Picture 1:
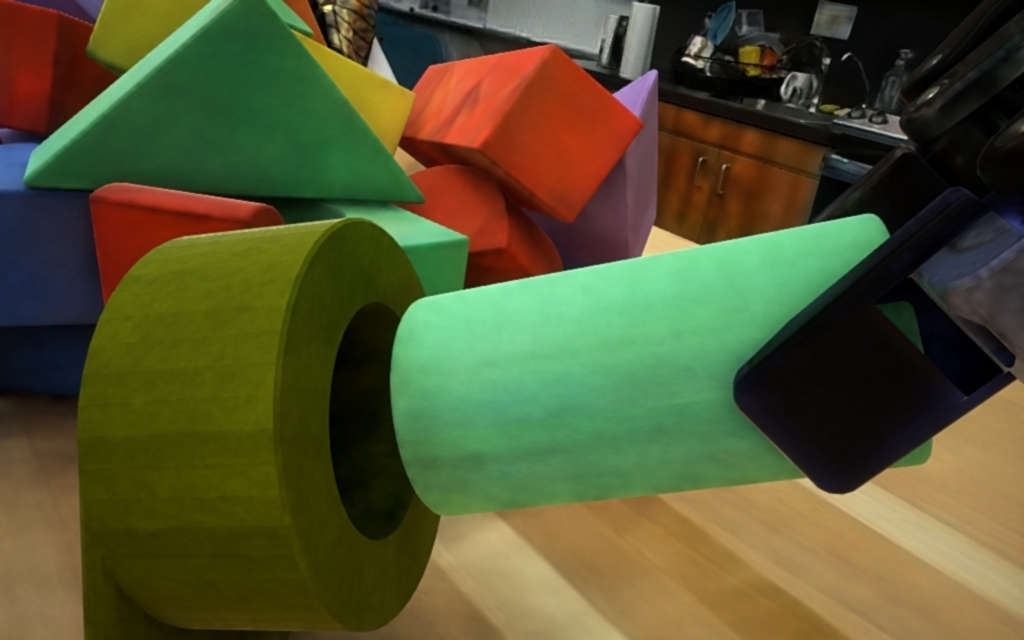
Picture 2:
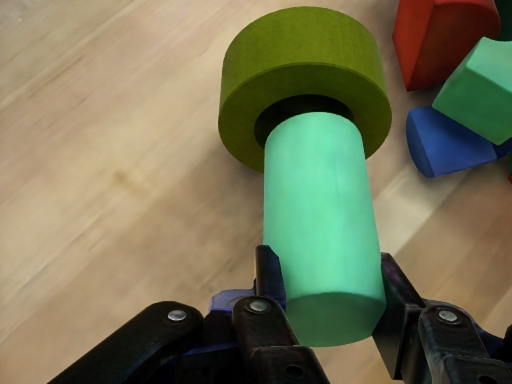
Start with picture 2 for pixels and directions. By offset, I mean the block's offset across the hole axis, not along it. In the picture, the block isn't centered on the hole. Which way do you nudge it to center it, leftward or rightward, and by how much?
Leftward, 3.0 mm
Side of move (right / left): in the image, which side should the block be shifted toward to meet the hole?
Left
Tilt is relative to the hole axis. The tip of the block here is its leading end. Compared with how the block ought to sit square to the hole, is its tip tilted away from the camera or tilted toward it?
Away from the camera
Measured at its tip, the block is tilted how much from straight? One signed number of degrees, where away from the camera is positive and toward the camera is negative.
+6°
